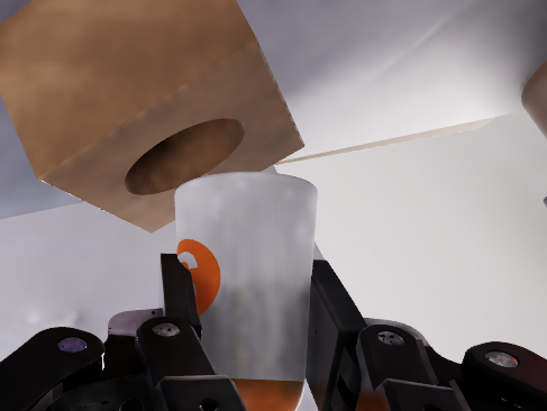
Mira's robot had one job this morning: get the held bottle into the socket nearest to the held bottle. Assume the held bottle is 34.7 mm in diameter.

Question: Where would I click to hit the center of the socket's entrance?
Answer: [184, 159]

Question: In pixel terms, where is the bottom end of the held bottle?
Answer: [245, 192]

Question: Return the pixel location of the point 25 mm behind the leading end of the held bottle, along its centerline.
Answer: [243, 292]

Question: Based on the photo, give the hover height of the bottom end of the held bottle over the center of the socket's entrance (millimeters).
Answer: 20.3

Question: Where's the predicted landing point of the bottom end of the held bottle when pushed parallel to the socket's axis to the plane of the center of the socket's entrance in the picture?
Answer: [210, 124]

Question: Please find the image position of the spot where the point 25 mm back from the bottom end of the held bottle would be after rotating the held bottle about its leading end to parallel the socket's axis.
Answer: [290, 281]

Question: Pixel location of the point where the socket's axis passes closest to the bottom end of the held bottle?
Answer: [215, 223]

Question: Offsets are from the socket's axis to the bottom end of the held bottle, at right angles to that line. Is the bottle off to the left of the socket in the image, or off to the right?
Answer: It's off to the right.

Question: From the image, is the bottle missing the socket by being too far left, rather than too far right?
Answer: No

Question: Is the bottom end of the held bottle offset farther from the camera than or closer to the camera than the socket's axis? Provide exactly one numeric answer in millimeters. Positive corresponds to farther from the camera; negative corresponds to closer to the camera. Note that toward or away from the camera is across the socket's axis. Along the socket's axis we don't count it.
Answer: -12.5

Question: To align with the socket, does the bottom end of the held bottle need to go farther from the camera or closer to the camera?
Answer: Farther
